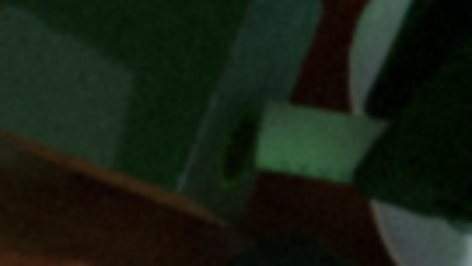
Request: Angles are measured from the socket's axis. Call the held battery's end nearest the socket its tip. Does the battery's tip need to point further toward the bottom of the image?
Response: No
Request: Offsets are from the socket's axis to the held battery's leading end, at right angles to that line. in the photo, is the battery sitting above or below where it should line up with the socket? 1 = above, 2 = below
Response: 1
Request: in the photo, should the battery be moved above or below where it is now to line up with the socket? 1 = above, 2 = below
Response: 2
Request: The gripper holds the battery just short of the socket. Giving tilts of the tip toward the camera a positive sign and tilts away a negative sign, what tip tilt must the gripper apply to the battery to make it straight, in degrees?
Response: -13.2°
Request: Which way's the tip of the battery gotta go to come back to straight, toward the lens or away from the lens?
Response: Away
